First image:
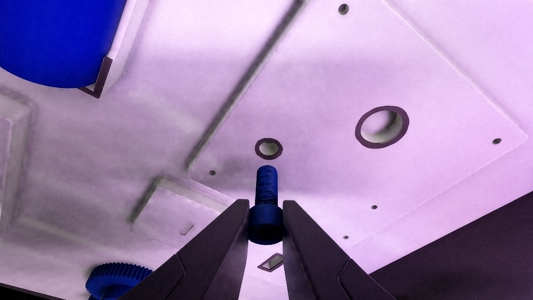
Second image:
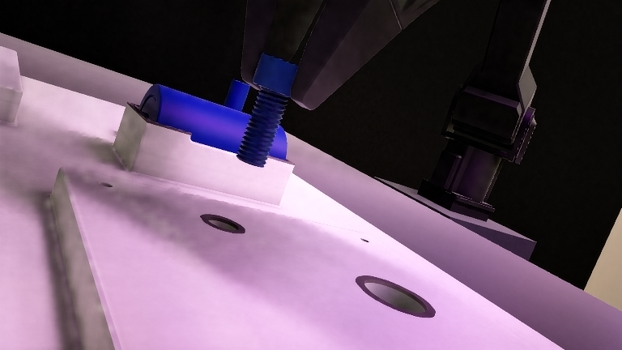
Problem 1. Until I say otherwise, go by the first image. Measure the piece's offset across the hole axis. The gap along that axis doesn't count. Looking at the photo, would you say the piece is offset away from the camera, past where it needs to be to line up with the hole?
No
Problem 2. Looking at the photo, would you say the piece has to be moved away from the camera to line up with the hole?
Yes
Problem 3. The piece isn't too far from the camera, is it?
No, it isn't.
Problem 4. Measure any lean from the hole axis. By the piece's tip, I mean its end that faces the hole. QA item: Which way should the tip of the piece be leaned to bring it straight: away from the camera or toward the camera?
The tip should be leaned 2° away from the camera.
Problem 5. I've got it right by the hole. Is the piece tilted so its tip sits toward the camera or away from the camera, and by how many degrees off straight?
Tip toward the camera, 2°
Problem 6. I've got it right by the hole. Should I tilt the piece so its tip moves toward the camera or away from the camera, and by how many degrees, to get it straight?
Tip away from the camera, 2°
